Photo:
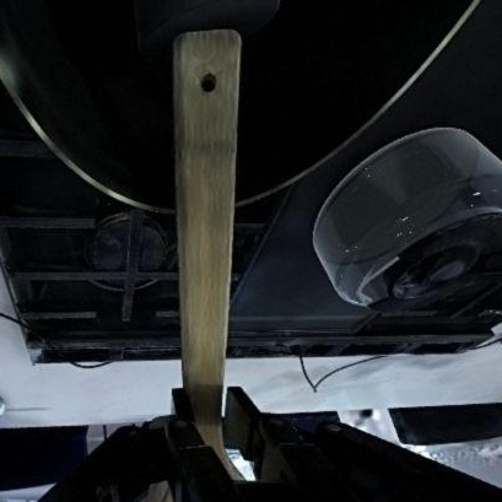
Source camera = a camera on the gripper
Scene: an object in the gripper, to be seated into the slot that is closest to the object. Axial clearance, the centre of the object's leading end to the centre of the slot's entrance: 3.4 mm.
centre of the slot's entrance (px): (205, 34)
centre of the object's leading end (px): (206, 35)
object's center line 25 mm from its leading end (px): (206, 105)
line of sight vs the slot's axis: 76°
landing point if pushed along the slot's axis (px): (205, 23)
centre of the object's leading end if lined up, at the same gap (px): (205, 45)
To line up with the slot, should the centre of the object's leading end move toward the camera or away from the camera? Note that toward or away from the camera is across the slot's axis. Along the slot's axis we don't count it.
away
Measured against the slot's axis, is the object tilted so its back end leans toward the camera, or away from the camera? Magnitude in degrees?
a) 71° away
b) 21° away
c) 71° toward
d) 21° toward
d
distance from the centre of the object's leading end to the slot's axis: 12.1 mm
